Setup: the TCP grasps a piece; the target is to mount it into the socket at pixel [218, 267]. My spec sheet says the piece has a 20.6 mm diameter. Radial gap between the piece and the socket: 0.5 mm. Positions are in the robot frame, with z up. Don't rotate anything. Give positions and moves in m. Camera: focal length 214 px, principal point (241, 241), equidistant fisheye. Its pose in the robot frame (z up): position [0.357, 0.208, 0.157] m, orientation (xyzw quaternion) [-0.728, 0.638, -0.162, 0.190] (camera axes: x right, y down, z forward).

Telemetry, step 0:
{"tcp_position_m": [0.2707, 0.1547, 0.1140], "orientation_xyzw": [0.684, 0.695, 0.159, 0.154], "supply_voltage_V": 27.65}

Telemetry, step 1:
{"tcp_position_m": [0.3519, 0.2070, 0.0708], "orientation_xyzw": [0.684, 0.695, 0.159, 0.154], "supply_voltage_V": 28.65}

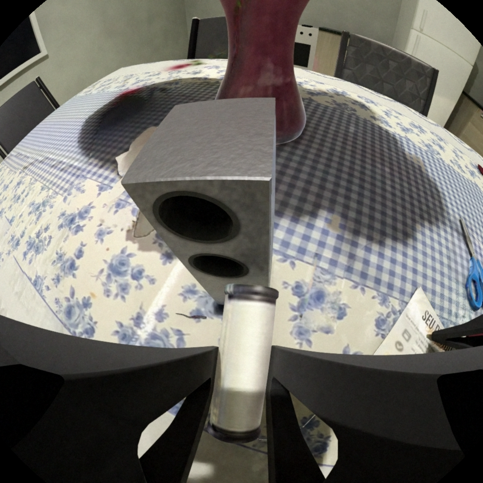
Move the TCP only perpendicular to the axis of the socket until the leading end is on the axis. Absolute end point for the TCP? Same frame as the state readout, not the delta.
[0.3519, 0.2216, 0.0687]
